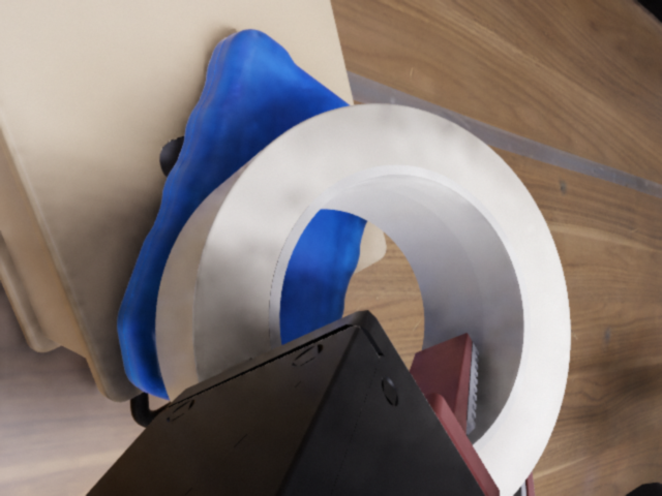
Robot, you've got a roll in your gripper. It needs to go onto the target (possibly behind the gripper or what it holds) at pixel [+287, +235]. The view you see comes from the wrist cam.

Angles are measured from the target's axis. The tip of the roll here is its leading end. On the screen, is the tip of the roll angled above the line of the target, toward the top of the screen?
No
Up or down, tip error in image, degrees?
Down 7°
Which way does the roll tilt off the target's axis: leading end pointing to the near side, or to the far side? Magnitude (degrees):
Far side, 16 deg
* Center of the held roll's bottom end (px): (330, 322)
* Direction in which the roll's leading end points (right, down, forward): [-0.45, 0.13, 0.89]
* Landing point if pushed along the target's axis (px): (283, 313)
